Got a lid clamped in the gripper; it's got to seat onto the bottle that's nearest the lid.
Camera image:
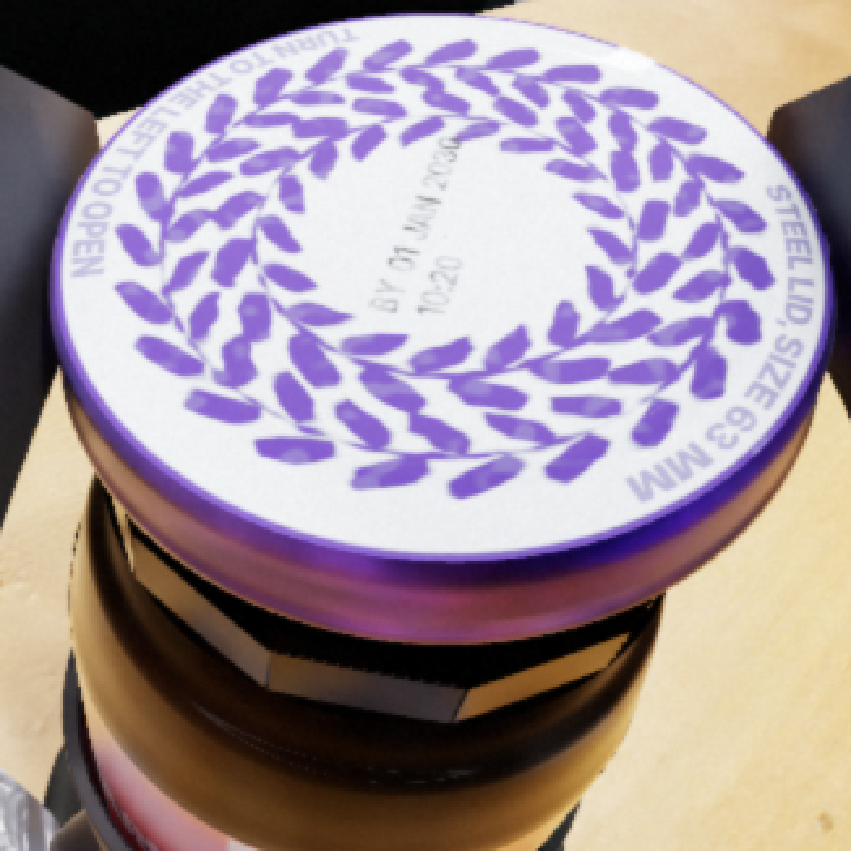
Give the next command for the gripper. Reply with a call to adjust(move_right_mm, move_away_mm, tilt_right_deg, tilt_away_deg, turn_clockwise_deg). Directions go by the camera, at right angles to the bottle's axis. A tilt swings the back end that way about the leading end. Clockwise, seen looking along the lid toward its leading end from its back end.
adjust(-0.1, 0.0, 9, 6, 0)
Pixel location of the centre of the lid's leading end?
[442, 293]
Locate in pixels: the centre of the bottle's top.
[412, 404]
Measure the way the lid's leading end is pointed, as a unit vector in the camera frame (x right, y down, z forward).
[-0.03, 0.77, 0.64]
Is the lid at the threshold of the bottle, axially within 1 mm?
No
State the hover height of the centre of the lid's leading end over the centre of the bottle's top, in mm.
14.9 mm
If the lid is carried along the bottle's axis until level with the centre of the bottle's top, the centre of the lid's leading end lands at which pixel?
[413, 404]
